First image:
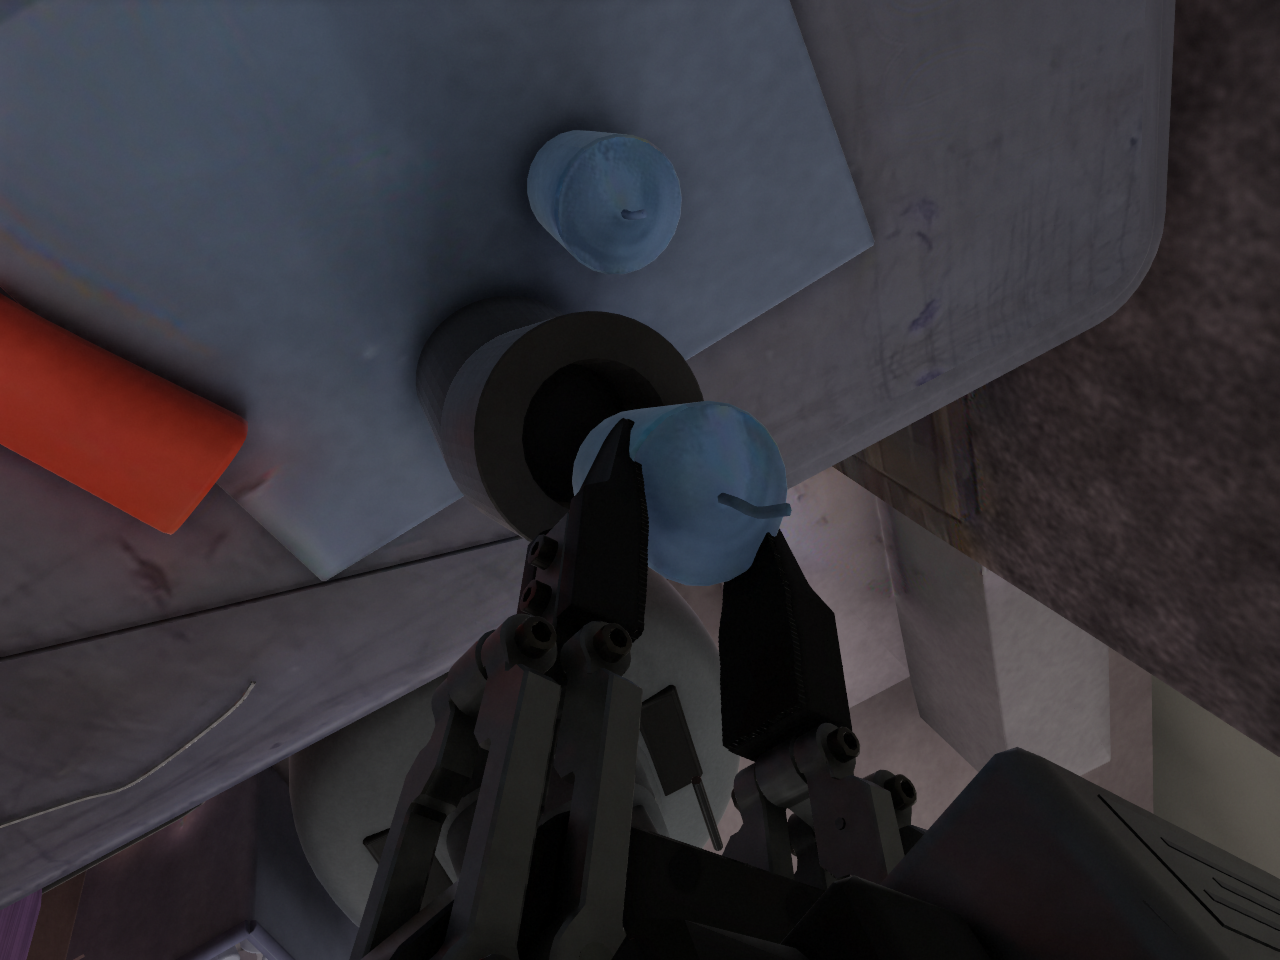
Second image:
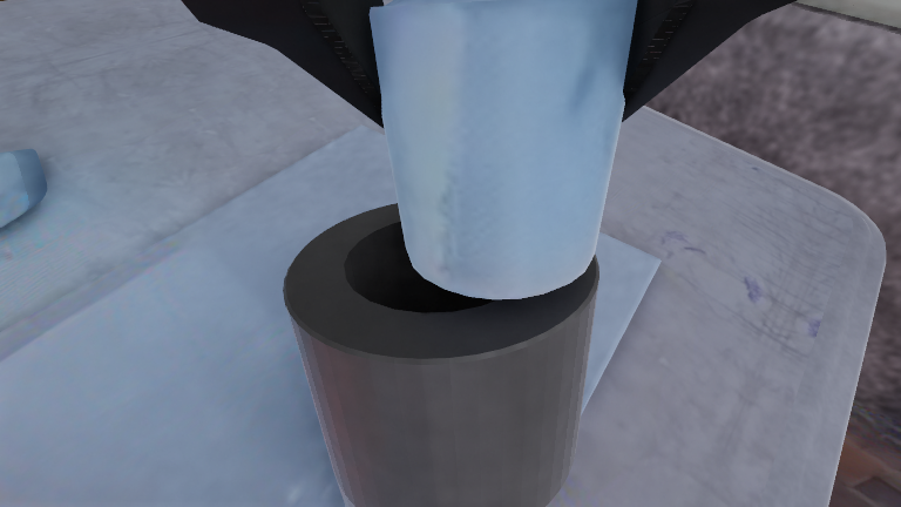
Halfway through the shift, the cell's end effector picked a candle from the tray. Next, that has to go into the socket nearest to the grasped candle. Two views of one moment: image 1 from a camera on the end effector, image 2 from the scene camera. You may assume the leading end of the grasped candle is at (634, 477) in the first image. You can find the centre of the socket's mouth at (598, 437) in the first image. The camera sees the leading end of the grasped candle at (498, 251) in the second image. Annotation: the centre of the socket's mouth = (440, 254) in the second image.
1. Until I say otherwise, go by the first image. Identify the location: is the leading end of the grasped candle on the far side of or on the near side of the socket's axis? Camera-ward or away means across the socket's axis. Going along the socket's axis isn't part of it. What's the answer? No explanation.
far side
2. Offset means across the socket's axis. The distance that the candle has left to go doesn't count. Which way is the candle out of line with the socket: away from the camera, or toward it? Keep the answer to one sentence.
It is out of line away from the camera.
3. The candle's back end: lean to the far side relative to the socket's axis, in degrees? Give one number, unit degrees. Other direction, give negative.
0
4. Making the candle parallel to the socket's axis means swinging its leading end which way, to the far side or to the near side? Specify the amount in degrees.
0 deg
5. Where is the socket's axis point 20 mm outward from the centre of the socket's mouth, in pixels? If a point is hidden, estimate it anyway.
(628, 440)
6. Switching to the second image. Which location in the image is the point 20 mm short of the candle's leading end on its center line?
(499, 144)
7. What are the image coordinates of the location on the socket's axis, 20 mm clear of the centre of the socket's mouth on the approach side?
(433, 157)
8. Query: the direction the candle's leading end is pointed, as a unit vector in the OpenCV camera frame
[0.05, 0.87, 0.49]
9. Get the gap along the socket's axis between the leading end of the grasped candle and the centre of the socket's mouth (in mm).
3.7
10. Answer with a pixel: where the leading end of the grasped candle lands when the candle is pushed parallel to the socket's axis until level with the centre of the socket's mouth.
(498, 268)
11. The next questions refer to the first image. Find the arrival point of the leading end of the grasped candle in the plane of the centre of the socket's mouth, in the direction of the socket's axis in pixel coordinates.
(628, 476)
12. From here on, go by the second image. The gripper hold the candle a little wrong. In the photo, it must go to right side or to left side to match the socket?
Left side
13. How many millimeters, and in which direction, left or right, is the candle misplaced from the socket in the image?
11.2 mm, right
